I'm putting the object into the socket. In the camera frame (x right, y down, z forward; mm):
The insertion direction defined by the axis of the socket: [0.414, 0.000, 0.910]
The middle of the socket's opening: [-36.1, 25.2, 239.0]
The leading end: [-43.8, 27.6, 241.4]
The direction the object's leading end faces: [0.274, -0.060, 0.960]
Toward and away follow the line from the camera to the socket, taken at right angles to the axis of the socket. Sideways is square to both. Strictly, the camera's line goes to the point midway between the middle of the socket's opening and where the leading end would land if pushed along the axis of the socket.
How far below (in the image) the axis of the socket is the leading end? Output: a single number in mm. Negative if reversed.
0.9

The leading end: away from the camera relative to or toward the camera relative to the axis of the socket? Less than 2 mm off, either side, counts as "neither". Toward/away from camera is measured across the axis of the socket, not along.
away

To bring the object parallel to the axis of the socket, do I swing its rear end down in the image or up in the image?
up

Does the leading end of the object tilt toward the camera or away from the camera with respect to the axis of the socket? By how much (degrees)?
8° away
